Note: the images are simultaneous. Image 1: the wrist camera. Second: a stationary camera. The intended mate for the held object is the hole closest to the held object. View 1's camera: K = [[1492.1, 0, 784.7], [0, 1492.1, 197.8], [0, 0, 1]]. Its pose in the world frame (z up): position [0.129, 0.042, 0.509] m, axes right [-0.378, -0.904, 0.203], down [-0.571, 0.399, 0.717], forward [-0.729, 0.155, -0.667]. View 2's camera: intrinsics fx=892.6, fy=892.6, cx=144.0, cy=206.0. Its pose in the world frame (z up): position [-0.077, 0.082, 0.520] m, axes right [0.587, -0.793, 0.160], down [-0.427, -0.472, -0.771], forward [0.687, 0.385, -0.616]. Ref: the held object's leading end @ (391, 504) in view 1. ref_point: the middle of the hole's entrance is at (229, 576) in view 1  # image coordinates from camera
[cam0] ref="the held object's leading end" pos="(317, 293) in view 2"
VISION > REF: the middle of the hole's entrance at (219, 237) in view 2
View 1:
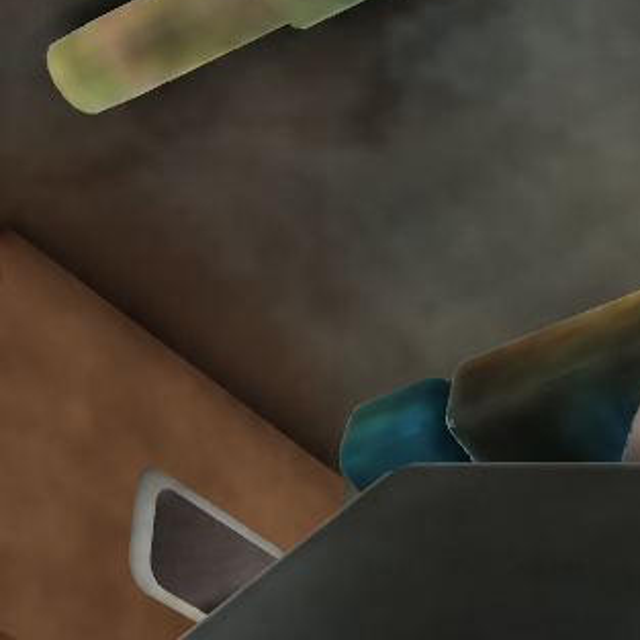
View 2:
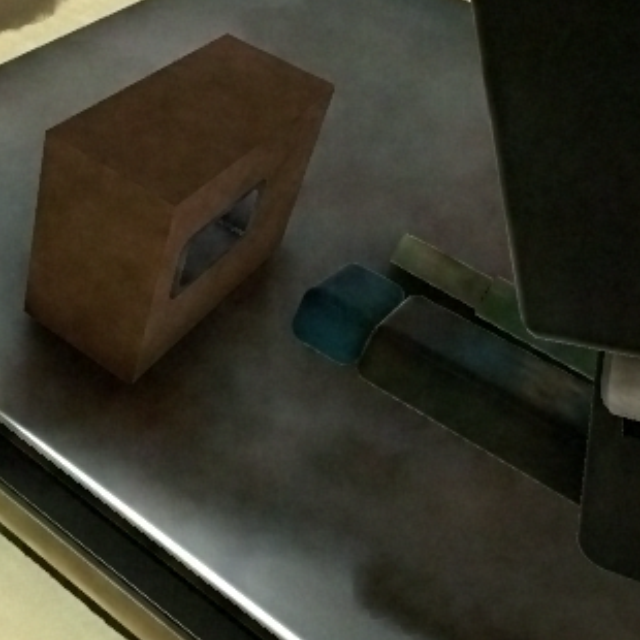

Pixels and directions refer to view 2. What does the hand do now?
Roll the held object 16° counterclockwise, as seen from its rear end. Then push it straight in.
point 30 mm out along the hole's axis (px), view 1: (509, 456)
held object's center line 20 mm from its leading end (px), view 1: (585, 430)
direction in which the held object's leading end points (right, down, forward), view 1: [-0.91, 0.37, 0.17]
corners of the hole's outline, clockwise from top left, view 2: (190, 241), (260, 185), (245, 233), (177, 291)
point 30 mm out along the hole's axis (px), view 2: (388, 336)
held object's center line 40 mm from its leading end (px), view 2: (578, 438)
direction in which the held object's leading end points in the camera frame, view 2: [-0.79, -0.45, 0.41]
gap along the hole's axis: 18 mm
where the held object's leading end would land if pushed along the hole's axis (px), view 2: (220, 236)
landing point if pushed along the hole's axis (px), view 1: (227, 574)
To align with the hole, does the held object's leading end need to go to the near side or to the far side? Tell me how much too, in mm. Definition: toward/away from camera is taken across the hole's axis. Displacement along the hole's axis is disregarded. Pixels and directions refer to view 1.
0 mm
